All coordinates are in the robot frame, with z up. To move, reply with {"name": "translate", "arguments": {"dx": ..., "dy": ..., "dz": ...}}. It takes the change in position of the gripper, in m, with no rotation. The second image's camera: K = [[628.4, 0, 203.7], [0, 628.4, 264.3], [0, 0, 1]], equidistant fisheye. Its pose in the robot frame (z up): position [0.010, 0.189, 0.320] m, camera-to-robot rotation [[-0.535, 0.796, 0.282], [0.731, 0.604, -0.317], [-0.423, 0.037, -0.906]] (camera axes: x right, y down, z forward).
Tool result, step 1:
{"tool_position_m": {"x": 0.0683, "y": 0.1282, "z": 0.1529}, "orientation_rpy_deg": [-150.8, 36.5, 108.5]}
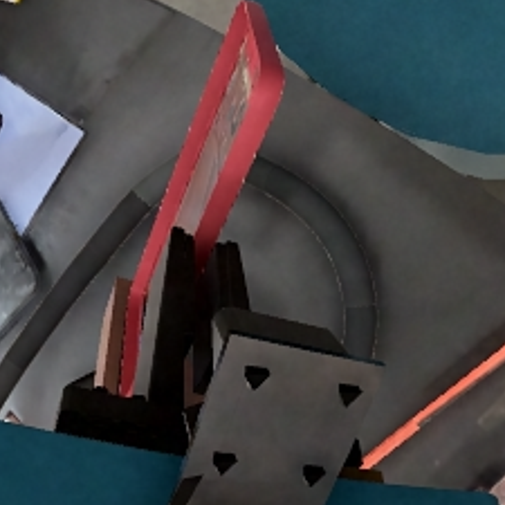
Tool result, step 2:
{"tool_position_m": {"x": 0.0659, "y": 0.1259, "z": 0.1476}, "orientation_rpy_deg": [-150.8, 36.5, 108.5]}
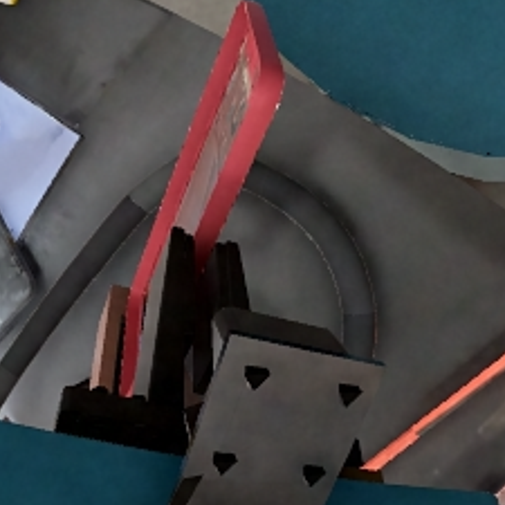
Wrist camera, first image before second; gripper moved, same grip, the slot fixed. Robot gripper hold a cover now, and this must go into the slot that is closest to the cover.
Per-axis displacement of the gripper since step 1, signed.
{"x": -0.0024, "y": -0.0023, "z": -0.0053}

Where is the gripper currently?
{"x": 0.0659, "y": 0.1259, "z": 0.1476}

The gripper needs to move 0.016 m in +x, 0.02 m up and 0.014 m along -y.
{"name": "translate", "arguments": {"dx": 0.0160, "dy": -0.0140, "dz": 0.0200}}

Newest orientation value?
[-150.8, 36.5, 108.5]
